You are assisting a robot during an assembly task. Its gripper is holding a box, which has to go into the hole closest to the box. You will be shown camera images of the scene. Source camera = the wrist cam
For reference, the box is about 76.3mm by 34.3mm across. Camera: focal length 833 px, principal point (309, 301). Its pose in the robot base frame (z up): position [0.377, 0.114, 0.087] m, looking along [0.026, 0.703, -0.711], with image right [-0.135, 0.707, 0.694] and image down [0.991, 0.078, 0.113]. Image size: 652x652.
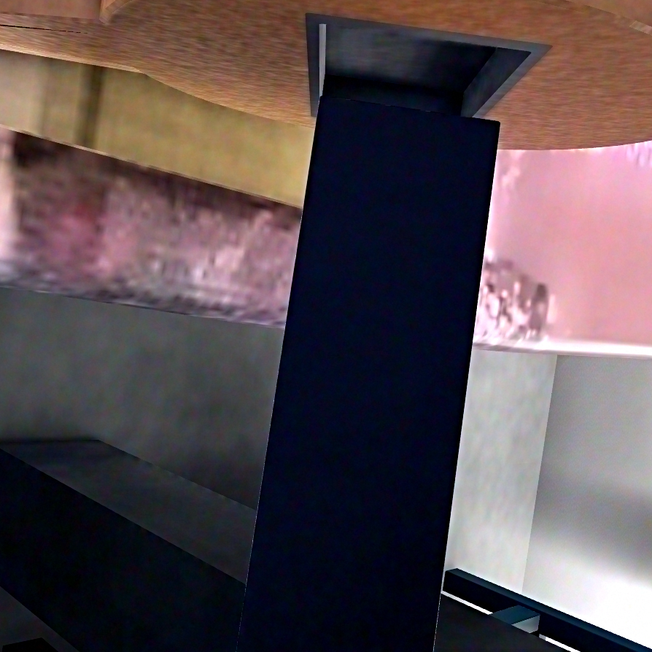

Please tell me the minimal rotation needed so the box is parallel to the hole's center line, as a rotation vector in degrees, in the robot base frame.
[0, 5, 6]
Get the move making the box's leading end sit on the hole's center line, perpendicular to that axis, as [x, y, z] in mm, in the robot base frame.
[0.0, -4.1, 4.6]
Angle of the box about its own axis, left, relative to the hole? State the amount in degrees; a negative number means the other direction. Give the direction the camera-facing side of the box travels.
0
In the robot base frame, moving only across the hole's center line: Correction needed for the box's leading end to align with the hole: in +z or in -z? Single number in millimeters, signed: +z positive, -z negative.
4.6
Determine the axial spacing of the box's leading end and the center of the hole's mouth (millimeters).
15.6 mm
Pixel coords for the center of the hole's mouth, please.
(403, 89)
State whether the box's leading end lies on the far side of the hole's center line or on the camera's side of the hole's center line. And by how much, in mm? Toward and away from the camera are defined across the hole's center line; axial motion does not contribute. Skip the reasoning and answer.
far side, 6.1 mm
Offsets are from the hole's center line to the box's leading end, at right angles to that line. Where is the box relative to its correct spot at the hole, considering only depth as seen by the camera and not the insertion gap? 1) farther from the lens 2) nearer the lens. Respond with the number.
1
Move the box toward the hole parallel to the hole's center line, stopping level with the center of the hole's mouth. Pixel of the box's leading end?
(398, 95)
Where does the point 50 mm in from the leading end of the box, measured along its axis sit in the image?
(359, 375)
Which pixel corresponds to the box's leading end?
(389, 162)
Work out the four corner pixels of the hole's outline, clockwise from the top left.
(319, 23), (532, 51), (457, 132), (319, 114)
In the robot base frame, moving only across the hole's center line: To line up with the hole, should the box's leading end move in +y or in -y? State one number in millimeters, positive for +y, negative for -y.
-4.1
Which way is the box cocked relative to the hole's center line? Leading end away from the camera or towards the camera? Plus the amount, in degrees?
away, 7°
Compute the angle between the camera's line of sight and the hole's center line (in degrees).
77°
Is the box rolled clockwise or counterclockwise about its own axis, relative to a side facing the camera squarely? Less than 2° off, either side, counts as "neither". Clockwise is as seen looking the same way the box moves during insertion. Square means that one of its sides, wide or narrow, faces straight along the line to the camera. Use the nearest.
clockwise
